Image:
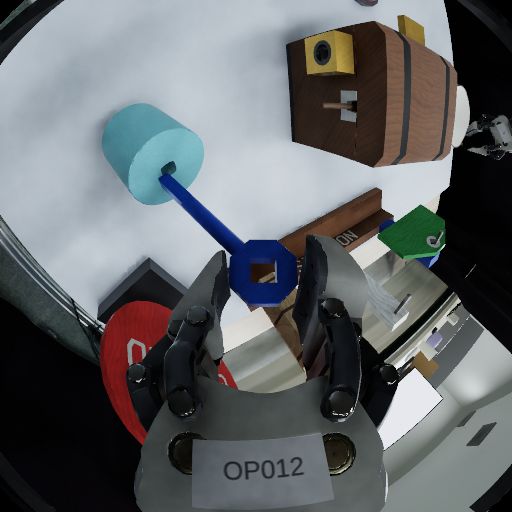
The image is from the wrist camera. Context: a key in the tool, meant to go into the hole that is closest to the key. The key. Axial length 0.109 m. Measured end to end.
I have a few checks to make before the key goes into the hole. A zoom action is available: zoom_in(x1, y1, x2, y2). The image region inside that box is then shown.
zoom_in(120, 130, 220, 230)
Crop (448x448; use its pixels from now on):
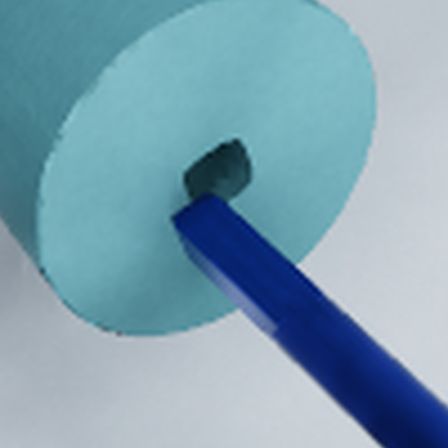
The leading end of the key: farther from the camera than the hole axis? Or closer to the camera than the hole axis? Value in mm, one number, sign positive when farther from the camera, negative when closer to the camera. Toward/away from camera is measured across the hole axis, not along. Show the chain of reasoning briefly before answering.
Leading end at (192, 217), hole at (219, 176)
Gap along the axis ≈ 2.5 mm
Pushed straight in, it lands at (184, 209)
Its miss has a component of 1.7 px closer to the camera
Scale that way ≈ 4.54 px/mm
Offset = 1.7 / 4.54 = 0.4 mm
So: -0.4
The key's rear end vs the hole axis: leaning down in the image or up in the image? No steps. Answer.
Up
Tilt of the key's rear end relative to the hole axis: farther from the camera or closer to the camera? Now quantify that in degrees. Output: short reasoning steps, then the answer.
If it were straight, the key would be seen about 45° from end-on
It's seen about 46° from end-on
Its rear end leans 46 - 45 = 1° farther from the camera, so its leading end points closer to the camera
So: Farther, 1 degree
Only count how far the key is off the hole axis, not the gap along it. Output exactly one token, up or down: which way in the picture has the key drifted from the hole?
down
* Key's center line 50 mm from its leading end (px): (400, 414)
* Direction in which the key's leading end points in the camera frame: [-0.71, -0.65, 0.26]
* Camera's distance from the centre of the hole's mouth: 16.7 cm
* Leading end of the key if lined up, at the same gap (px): (227, 184)
